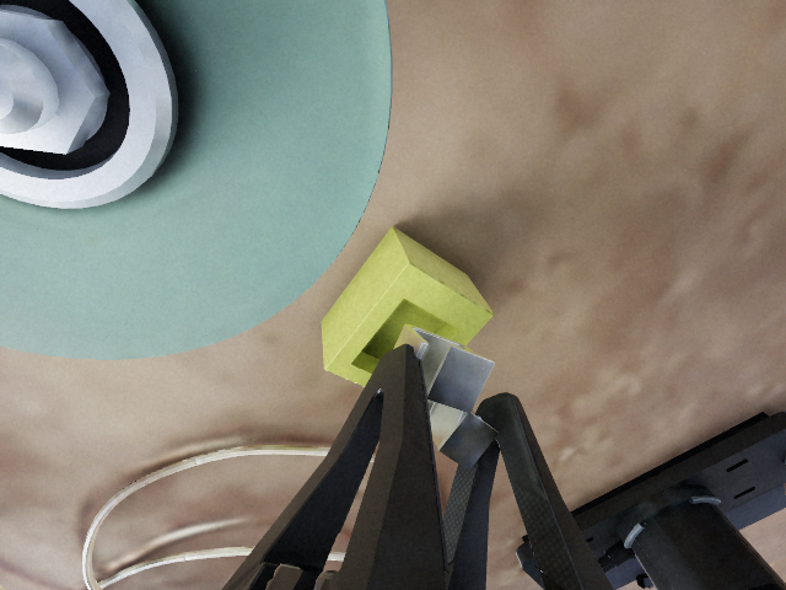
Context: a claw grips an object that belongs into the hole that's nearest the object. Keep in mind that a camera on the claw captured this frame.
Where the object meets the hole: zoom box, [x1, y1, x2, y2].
[280, 240, 510, 470]
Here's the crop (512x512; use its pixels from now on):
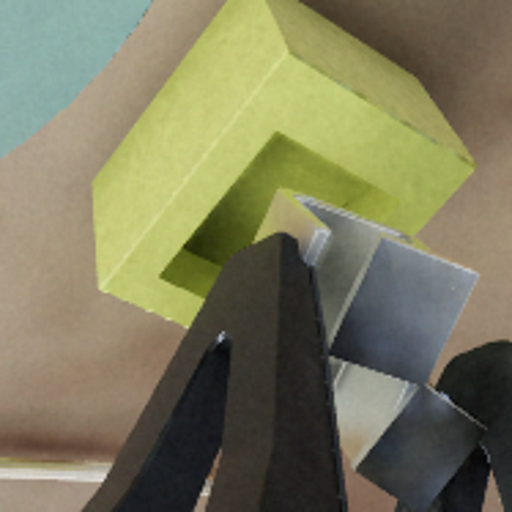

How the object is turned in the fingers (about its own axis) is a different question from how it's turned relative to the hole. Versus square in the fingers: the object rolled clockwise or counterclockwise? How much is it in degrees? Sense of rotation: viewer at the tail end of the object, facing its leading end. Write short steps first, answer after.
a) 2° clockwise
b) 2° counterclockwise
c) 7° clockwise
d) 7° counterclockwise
Across its leading end, its midline runs from (256,395) to (344,208)
Square in the fingers, that would run from (245,391) to (354,213)
So it's rolled about 7° counterclockwise
=> d

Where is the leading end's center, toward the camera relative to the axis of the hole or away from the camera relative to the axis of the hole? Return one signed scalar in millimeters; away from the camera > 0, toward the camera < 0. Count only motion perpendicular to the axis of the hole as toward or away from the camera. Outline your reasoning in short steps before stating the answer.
Leading end at (299,302), hole at (279,239)
Gap along the axis ≈ 16.5 mm
Pushed straight in, it lands at (277,237)
Its miss has a component of 2.6 px toward the camera
Scale that way ≈ 4.71 px/mm
Offset = 2.6 / 4.71 = 0.6 mm
=> -0.6

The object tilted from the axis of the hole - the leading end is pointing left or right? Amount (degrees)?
left, 12°

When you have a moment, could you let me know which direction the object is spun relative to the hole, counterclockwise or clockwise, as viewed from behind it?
Counterclockwise

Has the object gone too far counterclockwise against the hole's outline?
Yes

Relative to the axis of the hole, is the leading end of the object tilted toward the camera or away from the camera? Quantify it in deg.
away, 11°

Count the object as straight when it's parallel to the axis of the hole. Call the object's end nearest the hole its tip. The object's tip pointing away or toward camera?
away
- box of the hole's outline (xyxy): [157, 130, 401, 334]
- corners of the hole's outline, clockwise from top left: (276,130), (401,201), (283,334), (157,277)
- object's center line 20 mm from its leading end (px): (354,368)
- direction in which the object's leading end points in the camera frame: [-0.32, -0.26, 0.91]
